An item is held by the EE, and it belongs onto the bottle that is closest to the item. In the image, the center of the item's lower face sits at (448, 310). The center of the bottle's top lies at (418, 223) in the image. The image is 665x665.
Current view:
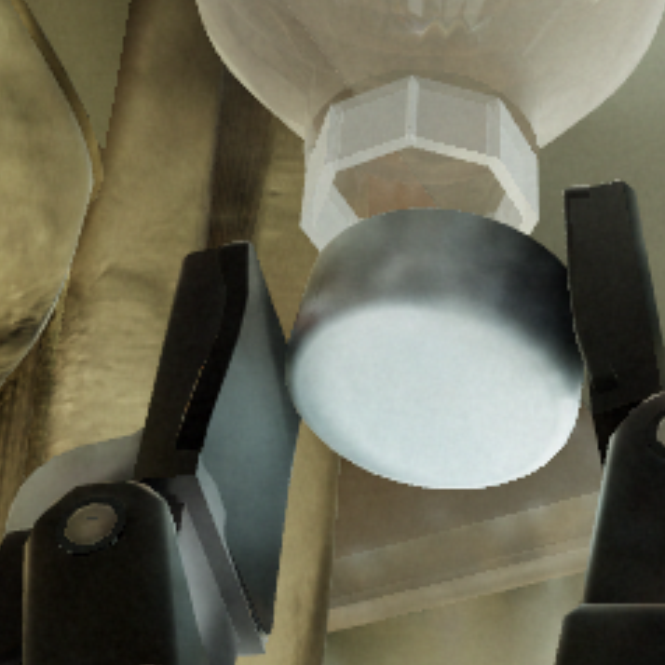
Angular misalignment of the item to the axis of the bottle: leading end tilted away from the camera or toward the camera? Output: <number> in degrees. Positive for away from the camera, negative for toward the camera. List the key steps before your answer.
Leading end at (448, 310)
10 mm back along its center line: (431, 381)
If it were straight, that would be at (447, 384)
The difference has a component of 1.7 px toward the camera
At about 6.3 px/mm, that's 1.7 / 6.3 = 0.3 mm
Its back end leans asin(0.3 / 10) = 2° that way, so its leading end points away from the camera
=> 2
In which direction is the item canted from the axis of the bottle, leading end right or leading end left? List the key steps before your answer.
Leading end at (448, 310)
10 mm back along its center line: (431, 381)
If it were straight, that would be at (447, 384)
The difference has a component of 16.4 px left
At about 9.89 px/mm, that's 16.4 / 9.89 = 1.7 mm
Its back end leans asin(1.7 / 10) = 10° that way, so its leading end points right
=> Right
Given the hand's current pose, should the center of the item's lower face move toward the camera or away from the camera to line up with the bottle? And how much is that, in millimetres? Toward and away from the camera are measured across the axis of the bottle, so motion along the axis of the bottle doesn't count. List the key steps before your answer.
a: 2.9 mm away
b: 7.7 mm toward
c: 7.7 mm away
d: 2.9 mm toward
Leading end at (448, 310), bottle at (418, 223)
Gap along the axis ≈ 5.1 mm
Pushed straight on, it lands at (449, 274)
Its miss has a component of 50.9 px away from the camera
Scale that way ≈ 6.57 px/mm
Offset = 50.9 / 6.57 = 7.7 mm
=> b
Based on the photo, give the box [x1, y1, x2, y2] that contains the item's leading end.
[309, 204, 591, 405]
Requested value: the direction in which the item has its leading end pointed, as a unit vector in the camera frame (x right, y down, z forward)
[0.19, -0.70, 0.69]
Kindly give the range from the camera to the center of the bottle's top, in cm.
18.2 cm
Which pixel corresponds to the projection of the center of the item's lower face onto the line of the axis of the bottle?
(417, 259)
